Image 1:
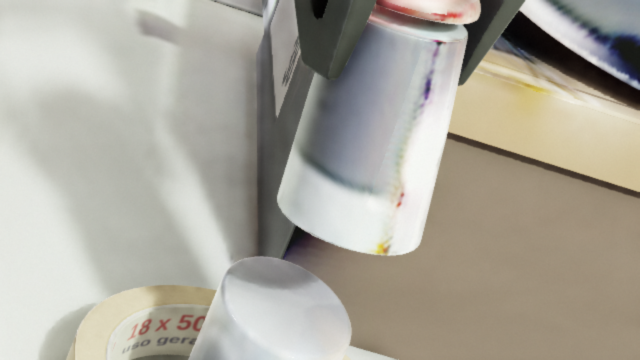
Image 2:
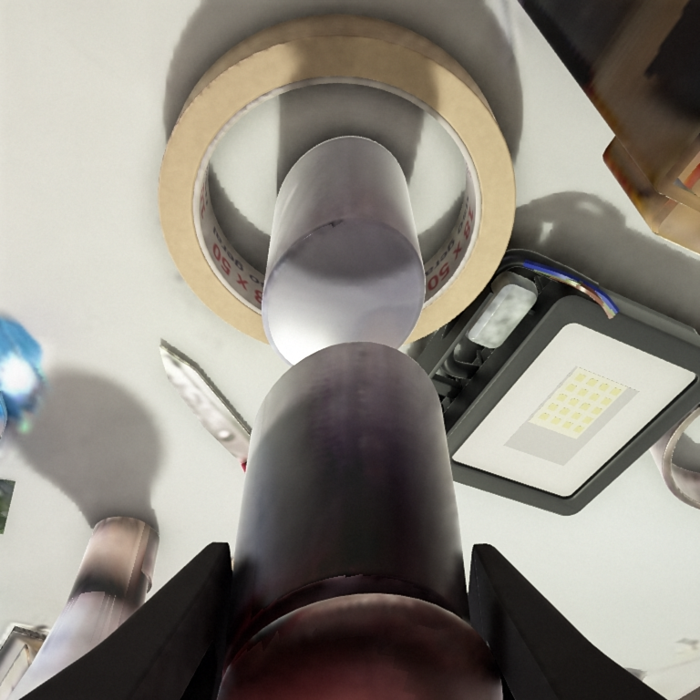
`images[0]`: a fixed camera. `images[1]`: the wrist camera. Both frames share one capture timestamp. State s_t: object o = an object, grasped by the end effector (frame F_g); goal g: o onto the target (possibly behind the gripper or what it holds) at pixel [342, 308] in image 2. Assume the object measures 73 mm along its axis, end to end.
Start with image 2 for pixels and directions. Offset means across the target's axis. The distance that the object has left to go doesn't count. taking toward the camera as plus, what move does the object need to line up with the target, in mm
+8.5 mm
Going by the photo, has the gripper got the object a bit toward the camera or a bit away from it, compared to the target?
A bit away from the camera, 8.5 mm.
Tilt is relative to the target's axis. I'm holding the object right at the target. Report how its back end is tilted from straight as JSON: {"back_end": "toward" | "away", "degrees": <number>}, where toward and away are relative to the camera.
{"back_end": "toward", "degrees": 13}
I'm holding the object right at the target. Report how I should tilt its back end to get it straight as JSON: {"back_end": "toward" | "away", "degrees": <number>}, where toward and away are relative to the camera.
{"back_end": "away", "degrees": 13}
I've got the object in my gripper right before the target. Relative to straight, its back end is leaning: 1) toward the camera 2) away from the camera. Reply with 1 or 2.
1
